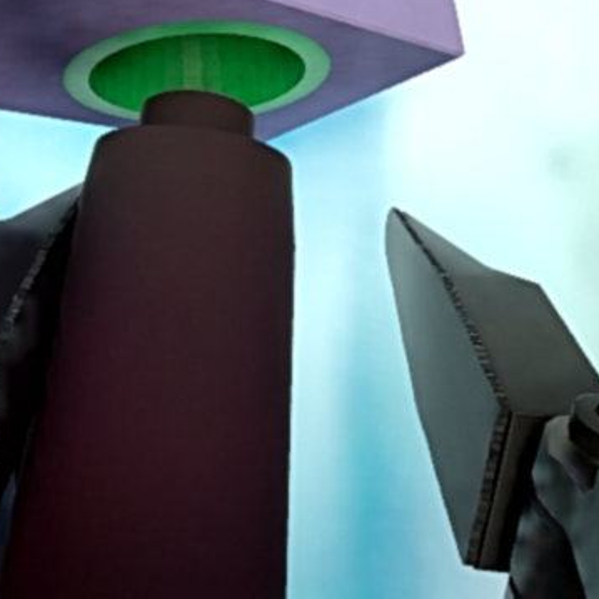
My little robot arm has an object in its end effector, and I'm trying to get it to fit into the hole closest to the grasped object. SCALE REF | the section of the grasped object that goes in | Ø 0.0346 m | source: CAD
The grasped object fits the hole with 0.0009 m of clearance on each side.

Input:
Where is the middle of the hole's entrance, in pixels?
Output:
x=197, y=79
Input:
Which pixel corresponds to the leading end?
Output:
x=198, y=108
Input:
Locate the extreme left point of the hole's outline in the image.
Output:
x=89, y=86
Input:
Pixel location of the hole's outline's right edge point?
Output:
x=305, y=72
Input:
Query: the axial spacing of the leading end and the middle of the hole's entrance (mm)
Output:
5.1
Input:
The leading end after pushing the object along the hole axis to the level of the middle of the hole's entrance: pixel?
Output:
x=197, y=79
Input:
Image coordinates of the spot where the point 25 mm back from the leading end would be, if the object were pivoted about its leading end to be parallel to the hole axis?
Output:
x=208, y=260
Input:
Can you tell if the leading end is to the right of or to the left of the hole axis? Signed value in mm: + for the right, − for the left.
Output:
-0.1
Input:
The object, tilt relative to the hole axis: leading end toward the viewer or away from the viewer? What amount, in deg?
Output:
1° away
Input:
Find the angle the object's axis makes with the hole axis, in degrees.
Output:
9
